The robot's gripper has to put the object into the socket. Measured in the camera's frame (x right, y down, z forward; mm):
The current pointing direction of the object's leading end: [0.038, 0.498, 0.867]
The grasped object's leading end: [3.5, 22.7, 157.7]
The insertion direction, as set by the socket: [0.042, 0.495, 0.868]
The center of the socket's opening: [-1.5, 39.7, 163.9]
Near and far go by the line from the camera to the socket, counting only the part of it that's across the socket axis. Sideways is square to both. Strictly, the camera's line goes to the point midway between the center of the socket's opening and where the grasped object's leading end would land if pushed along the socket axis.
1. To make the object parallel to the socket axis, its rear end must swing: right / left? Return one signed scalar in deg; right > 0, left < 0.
0
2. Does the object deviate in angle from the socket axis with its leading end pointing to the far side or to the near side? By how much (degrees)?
0°
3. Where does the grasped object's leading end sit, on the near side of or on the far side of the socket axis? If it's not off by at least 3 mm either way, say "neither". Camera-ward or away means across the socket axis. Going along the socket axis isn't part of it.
far side
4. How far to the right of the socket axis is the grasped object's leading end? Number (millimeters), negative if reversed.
7
